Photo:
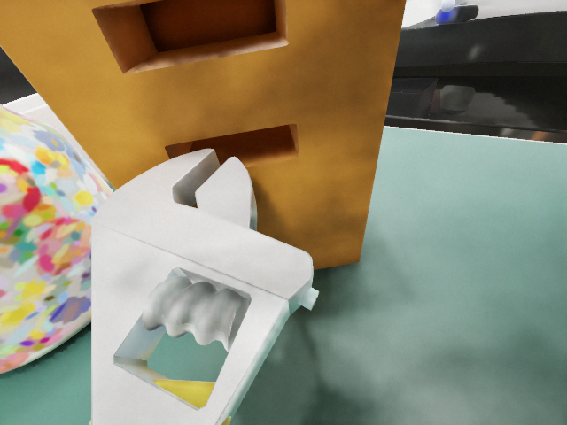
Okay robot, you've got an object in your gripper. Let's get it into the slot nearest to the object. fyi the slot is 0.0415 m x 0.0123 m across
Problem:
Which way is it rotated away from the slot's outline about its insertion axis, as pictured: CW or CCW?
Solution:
CW
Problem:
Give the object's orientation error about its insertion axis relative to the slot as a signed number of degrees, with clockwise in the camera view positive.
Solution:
4°
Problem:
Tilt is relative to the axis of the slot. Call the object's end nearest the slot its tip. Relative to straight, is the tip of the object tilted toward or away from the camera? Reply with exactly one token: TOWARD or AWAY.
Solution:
TOWARD
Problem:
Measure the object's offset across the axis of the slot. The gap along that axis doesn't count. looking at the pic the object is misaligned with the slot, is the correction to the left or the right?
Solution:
to the right
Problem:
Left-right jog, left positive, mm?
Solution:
-7.3 mm
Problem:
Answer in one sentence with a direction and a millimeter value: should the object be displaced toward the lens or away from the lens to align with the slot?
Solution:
It should be displaced 3.2 mm toward the lens.
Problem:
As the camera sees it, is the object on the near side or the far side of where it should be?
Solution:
the far side
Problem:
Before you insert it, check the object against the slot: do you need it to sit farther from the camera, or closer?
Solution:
Closer
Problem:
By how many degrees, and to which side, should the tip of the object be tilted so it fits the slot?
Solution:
5° to the left
